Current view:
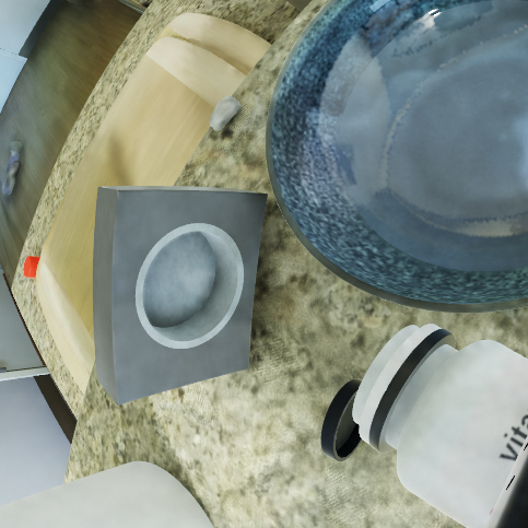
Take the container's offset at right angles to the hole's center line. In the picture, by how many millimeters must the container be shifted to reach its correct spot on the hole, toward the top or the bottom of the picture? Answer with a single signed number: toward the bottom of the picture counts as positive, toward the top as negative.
+3 mm
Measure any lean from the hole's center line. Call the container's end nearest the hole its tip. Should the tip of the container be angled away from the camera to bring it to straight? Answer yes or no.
yes
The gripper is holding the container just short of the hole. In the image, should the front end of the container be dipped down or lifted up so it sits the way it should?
down
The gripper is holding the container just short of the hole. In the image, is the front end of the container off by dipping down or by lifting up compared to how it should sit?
up
